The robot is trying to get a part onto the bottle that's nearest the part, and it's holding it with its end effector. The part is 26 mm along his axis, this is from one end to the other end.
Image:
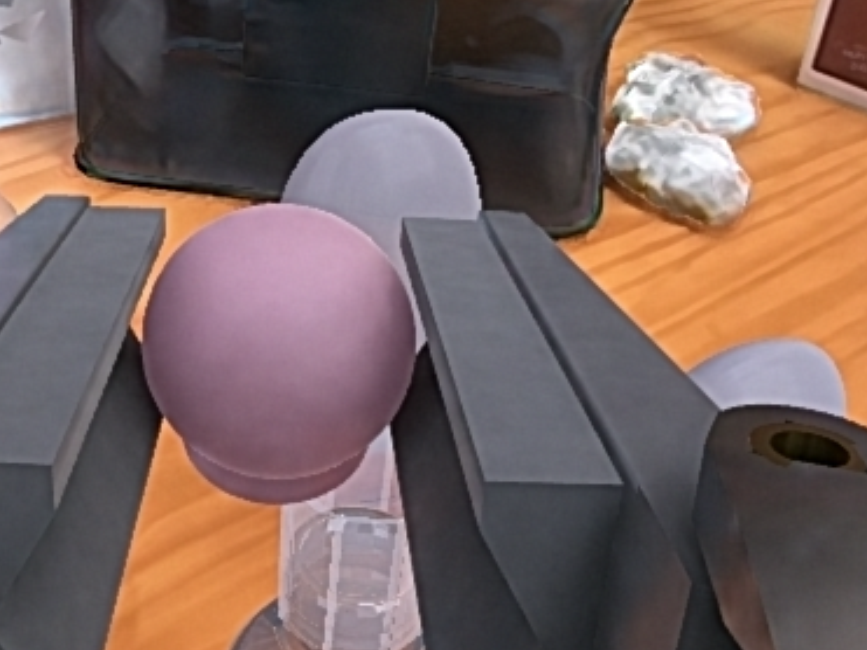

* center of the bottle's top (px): (367, 467)
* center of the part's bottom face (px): (276, 426)
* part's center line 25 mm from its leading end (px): (282, 248)
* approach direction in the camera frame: [-0.04, 0.78, 0.63]
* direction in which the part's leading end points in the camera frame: [-0.04, 0.62, 0.78]
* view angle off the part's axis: 37 deg
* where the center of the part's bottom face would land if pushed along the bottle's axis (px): (274, 465)
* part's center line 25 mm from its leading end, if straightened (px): (284, 209)
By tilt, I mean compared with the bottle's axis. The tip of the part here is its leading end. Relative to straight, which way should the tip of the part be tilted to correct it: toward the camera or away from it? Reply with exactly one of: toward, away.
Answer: toward
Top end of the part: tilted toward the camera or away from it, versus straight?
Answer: Toward
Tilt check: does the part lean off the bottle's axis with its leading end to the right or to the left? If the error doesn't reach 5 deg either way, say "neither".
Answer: neither
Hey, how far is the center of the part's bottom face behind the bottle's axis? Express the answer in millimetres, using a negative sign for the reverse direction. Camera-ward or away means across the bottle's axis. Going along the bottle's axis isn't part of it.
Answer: -1
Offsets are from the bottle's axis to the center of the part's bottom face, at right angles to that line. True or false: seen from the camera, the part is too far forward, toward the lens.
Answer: True
